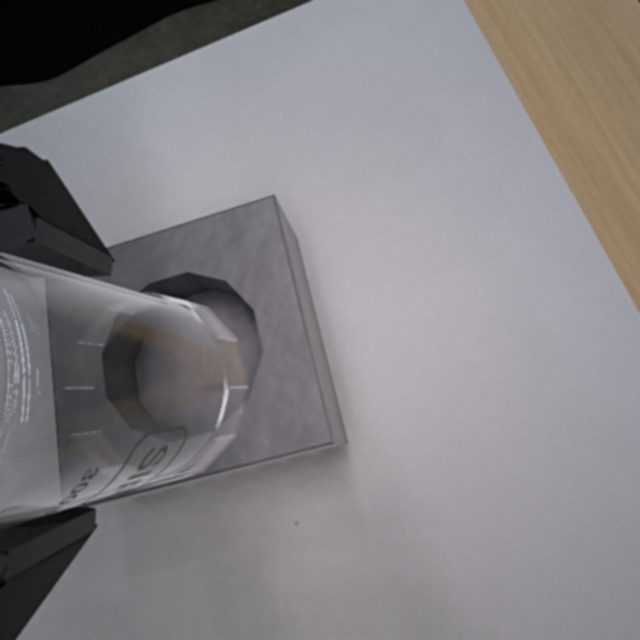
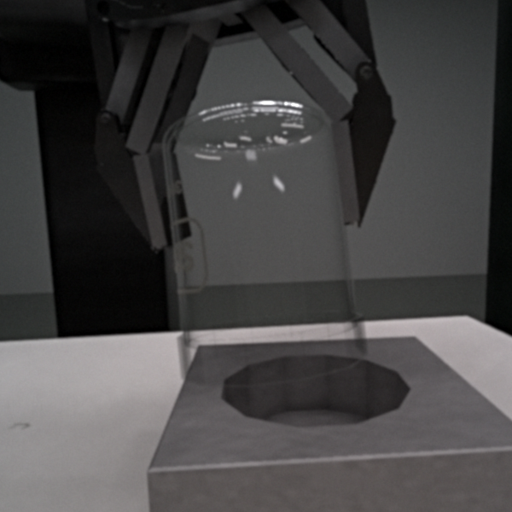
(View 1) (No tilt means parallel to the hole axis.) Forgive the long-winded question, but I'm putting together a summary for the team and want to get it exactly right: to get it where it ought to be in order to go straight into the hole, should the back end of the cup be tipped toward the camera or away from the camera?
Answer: Toward

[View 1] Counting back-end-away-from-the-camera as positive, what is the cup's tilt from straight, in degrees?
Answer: 5 degrees

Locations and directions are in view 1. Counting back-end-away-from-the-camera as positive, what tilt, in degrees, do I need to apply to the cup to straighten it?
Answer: -5 degrees

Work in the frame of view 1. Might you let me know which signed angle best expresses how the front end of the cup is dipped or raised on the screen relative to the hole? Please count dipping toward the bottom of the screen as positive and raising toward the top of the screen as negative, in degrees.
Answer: -8°

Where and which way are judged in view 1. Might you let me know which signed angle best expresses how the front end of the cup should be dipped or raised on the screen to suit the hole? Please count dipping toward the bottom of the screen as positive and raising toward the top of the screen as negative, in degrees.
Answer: +8°

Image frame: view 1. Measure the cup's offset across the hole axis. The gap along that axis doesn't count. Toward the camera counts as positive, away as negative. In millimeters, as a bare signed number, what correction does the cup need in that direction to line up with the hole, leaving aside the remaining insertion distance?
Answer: -4.4

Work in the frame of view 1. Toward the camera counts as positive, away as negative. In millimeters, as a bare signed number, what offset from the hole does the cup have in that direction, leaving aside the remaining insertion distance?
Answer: 4.4

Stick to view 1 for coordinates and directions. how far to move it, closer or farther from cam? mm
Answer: farther, 4.4 mm

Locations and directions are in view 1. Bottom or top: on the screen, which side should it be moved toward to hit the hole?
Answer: top

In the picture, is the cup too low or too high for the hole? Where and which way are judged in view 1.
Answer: It's too low in the picture.
